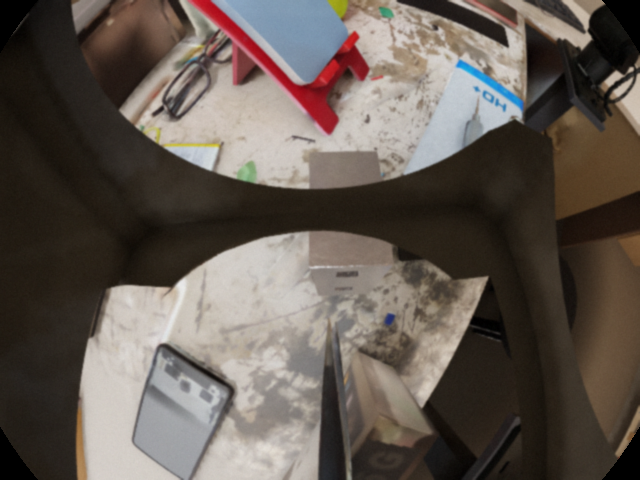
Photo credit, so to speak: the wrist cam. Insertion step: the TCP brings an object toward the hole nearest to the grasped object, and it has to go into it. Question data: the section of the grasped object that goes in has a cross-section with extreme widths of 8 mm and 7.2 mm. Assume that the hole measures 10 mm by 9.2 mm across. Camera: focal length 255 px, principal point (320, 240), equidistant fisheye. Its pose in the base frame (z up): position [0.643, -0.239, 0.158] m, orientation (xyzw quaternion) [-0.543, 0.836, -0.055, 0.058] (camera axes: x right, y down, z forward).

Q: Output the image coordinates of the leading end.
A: (332, 319)
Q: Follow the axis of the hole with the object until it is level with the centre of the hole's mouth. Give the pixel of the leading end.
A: (331, 274)
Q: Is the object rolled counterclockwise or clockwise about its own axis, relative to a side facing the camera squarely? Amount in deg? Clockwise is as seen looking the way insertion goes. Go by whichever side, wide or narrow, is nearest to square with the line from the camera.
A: counterclockwise, 21°
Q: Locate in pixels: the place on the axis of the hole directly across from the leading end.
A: (349, 319)
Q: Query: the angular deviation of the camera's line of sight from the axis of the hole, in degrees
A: 76°
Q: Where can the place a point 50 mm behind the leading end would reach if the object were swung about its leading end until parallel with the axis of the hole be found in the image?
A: (334, 441)
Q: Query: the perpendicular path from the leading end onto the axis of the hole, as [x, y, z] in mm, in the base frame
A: [-2.6, -6.1, -0.2]
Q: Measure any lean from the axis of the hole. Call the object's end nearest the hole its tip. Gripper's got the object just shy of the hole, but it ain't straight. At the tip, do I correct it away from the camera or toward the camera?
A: Toward
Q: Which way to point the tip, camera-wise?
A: Toward the camera.
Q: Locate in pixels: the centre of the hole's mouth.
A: (347, 274)
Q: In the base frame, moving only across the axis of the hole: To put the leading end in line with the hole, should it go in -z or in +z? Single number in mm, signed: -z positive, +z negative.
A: 0
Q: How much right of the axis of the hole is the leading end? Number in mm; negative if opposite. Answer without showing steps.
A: -7
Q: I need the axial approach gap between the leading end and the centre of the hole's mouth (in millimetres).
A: 18 mm
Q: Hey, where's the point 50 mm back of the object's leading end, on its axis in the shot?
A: (334, 447)
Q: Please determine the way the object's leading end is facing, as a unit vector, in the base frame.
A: [0.86, -0.36, -0.36]
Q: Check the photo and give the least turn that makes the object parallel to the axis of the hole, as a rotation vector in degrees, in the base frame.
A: [-3, -8, 0]
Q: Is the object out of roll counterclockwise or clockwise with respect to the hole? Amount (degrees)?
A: counterclockwise, 22°
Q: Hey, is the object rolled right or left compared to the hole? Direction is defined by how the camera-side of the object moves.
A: left
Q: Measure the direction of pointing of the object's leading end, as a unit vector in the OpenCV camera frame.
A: [-0.01, -0.87, 0.50]
